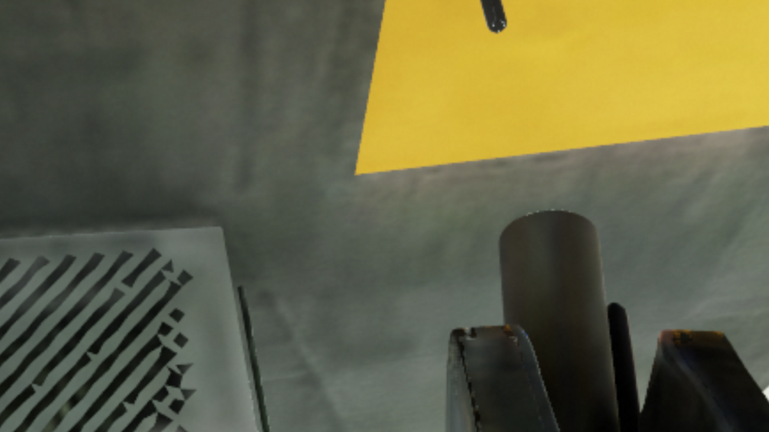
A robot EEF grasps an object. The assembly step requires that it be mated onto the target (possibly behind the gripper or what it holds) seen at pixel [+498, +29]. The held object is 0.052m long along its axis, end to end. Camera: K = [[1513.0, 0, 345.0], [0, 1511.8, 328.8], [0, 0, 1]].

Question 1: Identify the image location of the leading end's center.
(548, 238)

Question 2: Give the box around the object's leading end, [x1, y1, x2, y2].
[498, 208, 598, 266]

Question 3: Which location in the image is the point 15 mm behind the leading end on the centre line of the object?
(557, 340)

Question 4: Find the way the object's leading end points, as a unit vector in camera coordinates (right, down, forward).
[0.00, -0.84, 0.54]

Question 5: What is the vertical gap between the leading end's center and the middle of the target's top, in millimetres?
29.4

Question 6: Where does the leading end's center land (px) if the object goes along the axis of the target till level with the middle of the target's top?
(495, 48)

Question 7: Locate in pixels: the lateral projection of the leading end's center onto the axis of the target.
(553, 222)

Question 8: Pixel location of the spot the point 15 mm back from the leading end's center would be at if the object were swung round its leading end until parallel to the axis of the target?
(578, 345)

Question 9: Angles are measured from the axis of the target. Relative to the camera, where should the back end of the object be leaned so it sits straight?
Away from the camera

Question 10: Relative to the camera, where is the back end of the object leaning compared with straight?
Toward the camera

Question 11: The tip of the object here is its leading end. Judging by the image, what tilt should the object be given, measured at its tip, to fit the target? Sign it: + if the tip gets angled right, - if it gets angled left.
-8°

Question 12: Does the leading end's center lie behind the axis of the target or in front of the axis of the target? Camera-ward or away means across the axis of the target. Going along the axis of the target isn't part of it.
Behind
